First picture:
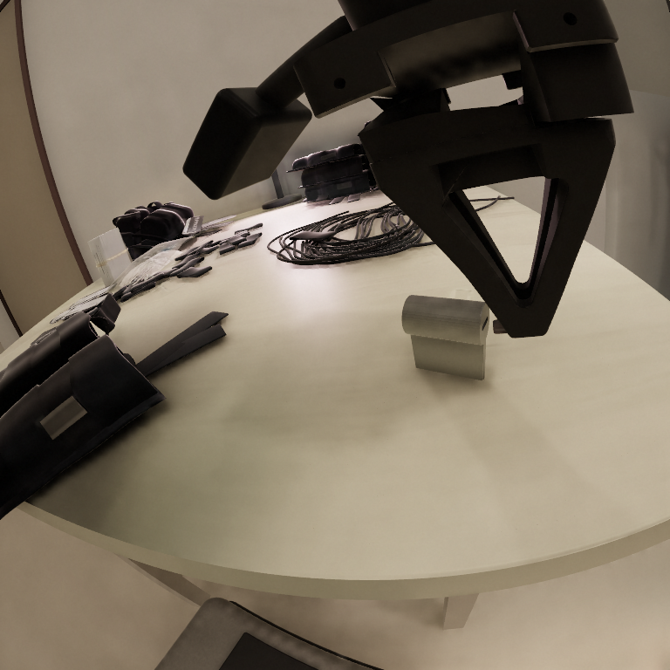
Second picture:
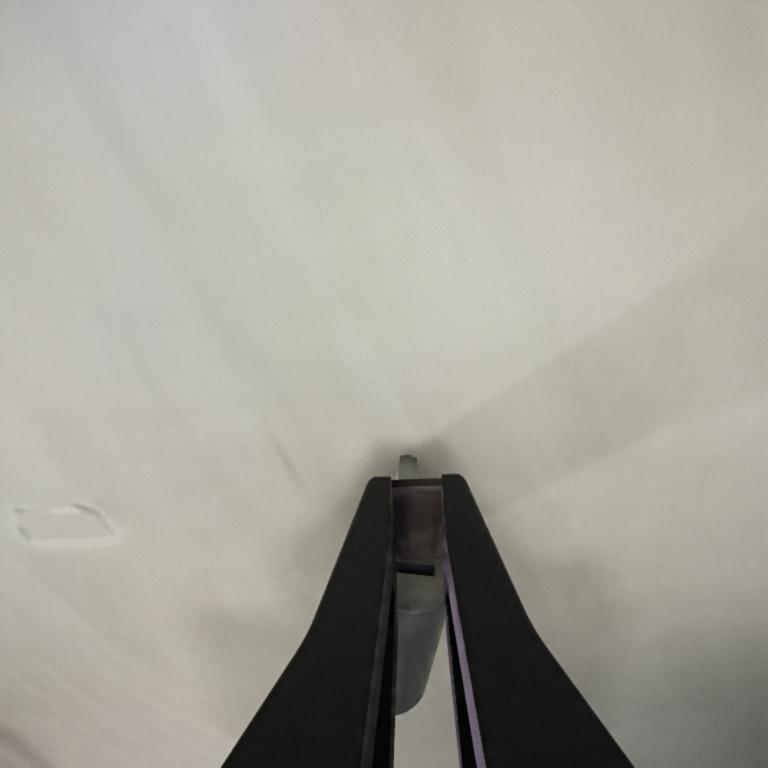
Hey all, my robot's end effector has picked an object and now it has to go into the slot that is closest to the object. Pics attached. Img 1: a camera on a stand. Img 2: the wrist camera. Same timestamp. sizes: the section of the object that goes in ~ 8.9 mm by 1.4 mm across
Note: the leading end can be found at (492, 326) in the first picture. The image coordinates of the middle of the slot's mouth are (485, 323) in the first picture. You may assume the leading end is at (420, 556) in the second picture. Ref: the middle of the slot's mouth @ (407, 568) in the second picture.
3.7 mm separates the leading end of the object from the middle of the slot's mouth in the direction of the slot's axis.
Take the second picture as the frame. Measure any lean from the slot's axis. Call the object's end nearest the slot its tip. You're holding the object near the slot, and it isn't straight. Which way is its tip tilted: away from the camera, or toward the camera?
away
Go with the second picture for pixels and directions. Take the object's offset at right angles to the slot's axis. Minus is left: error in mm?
1.7 mm
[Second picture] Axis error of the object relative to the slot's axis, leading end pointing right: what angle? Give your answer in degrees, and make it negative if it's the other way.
+10
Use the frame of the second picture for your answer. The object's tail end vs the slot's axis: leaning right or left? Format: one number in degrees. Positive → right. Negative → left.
-10
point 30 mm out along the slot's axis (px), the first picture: (557, 333)
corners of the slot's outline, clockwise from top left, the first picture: (487, 315), (487, 320), (482, 332), (482, 327)
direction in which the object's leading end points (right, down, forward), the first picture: [-0.85, 0.08, 0.52]
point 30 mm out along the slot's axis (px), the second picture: (435, 439)
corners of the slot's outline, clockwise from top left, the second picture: (379, 559), (435, 565), (435, 576), (378, 570)
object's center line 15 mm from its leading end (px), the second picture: (416, 503)
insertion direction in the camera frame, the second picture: [-0.12, 0.79, 0.61]
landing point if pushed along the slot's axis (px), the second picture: (417, 569)
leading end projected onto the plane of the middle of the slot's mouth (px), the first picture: (483, 325)
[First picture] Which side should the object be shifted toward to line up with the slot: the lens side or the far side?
the far side
